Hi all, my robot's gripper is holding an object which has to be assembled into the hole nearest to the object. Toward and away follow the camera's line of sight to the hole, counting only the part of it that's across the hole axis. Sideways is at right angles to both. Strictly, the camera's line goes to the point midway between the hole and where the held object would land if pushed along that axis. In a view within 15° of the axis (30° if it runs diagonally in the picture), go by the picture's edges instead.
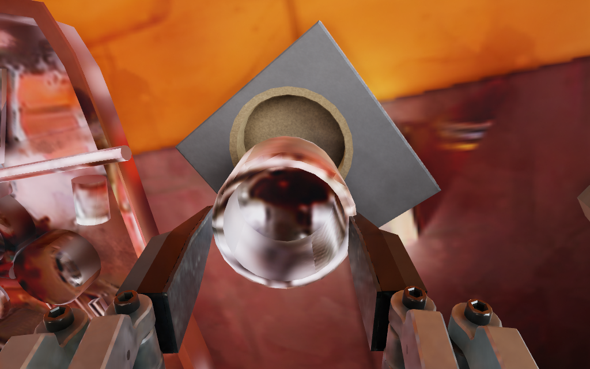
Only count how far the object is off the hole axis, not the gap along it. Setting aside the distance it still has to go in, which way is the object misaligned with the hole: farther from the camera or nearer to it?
Farther
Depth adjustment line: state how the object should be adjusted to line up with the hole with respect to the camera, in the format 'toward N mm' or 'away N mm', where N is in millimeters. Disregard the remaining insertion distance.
toward 15.4 mm
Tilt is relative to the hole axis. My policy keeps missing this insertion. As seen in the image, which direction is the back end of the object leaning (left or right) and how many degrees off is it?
Right, 5 degrees
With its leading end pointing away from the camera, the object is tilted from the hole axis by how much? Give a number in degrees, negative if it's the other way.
9
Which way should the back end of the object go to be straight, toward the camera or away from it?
Away from the camera, by 9°.
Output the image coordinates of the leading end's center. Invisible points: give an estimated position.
(286, 190)
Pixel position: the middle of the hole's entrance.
(289, 150)
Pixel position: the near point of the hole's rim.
(312, 99)
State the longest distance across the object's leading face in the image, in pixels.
110
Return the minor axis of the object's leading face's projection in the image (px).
105
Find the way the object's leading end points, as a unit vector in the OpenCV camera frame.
[-0.02, -0.26, 0.97]
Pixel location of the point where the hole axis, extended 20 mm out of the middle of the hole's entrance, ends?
(283, 163)
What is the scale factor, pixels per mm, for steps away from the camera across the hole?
1.9
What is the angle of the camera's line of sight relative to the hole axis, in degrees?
18
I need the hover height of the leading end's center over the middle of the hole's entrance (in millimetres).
12.3
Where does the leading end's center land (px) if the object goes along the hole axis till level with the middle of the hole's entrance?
(289, 181)
